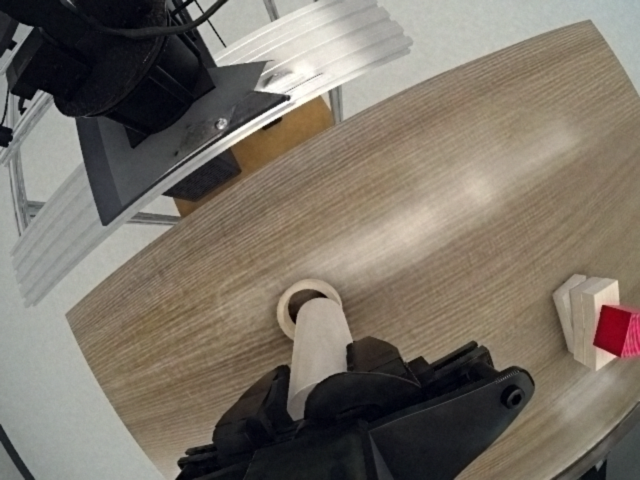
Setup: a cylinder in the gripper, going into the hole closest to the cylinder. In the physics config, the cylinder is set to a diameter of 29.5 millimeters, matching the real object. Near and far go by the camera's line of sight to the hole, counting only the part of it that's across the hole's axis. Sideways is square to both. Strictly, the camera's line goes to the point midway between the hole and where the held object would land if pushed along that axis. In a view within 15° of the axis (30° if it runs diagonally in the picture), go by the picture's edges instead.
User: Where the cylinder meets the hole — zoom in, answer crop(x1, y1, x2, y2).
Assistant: crop(250, 260, 380, 390)
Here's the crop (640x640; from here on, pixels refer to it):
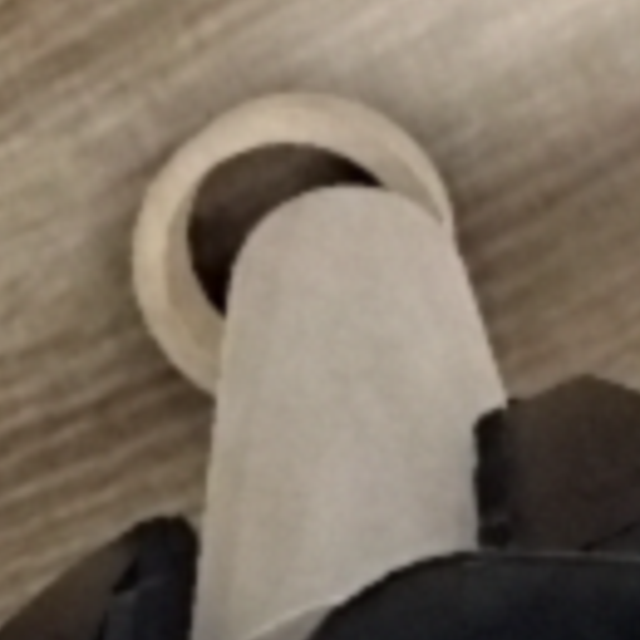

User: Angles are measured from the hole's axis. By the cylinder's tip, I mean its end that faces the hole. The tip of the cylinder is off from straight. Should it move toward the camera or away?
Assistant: away

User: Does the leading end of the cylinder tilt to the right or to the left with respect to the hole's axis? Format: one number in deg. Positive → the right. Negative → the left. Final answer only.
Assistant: -9

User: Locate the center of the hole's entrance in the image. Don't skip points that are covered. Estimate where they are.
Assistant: (289, 269)

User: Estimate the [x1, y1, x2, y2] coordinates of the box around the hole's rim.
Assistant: [164, 143, 417, 389]

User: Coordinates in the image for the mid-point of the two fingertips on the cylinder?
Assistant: (385, 581)

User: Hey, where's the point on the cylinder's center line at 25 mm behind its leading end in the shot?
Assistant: (356, 377)

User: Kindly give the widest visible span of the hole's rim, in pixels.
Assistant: 255

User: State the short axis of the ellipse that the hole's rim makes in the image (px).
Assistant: 241

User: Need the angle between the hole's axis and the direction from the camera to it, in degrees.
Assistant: 17

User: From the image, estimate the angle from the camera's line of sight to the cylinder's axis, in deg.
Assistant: 21

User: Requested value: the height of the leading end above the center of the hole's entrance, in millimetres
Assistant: 3

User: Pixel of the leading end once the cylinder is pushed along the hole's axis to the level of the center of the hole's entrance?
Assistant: (350, 290)

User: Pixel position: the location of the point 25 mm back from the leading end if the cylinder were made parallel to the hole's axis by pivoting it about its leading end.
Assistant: (327, 358)

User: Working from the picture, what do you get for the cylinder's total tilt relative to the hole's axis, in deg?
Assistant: 9

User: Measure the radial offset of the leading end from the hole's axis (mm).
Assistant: 8
